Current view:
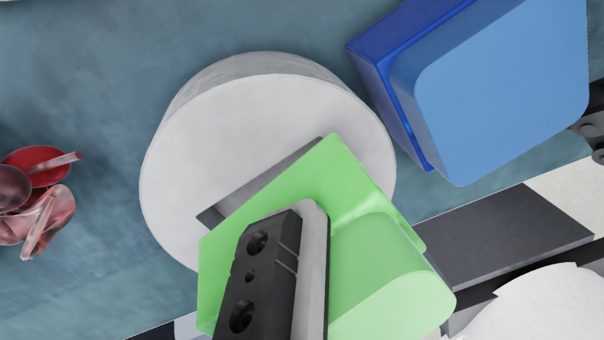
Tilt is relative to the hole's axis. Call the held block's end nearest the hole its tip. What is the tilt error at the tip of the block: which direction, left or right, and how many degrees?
Left, 4°
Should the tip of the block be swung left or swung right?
It should be swung right.
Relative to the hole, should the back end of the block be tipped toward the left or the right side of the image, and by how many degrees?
Toward the left side, 4 degrees
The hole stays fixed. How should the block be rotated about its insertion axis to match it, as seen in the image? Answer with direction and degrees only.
clockwise 5 degrees
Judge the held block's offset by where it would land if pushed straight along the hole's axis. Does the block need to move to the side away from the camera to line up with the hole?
Yes
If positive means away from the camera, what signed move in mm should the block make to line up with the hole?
+9.2 mm
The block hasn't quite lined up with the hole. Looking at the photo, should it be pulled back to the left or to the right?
It should be pulled back to the left.
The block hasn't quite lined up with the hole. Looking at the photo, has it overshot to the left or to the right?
It has overshot to the right.
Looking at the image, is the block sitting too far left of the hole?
No
